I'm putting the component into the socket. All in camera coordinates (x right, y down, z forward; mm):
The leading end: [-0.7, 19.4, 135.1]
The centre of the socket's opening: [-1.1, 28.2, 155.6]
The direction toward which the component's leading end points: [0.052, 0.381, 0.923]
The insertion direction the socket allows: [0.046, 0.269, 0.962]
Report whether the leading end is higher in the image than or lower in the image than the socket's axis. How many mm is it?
higher, 3 mm
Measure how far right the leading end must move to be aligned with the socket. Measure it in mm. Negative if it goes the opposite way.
-1
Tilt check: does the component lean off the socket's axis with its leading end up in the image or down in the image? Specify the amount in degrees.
down, 6.8°
